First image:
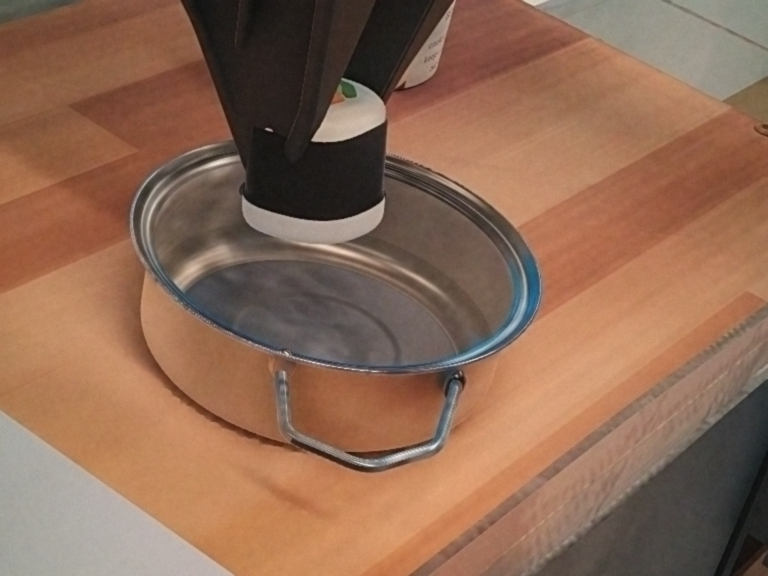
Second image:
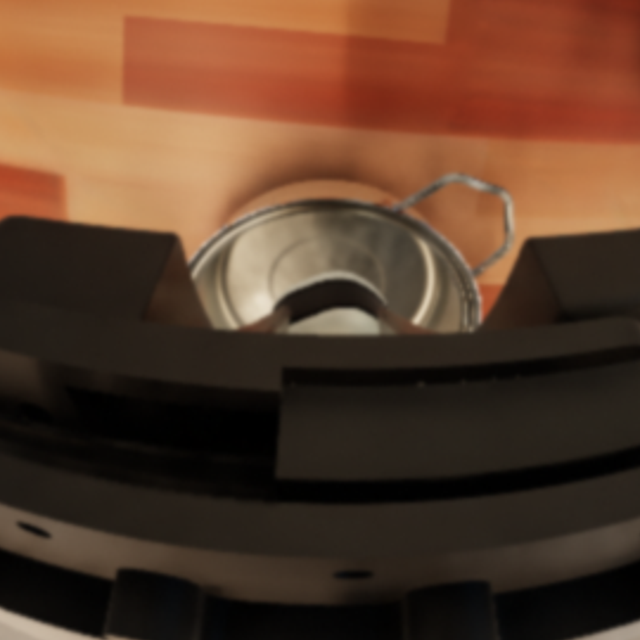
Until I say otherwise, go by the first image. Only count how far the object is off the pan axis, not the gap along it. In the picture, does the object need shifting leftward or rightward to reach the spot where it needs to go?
It needs shifting rightward.
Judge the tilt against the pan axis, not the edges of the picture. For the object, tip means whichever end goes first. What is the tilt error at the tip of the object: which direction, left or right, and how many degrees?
Right, 9°
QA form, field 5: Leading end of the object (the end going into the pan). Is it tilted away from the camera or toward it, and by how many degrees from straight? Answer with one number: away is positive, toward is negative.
-6°
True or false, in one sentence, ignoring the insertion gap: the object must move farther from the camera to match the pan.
False, it must not move farther from the camera.
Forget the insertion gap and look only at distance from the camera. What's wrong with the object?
Too far from the camera.
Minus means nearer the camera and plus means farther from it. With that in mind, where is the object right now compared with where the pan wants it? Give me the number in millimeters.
+4.8 mm
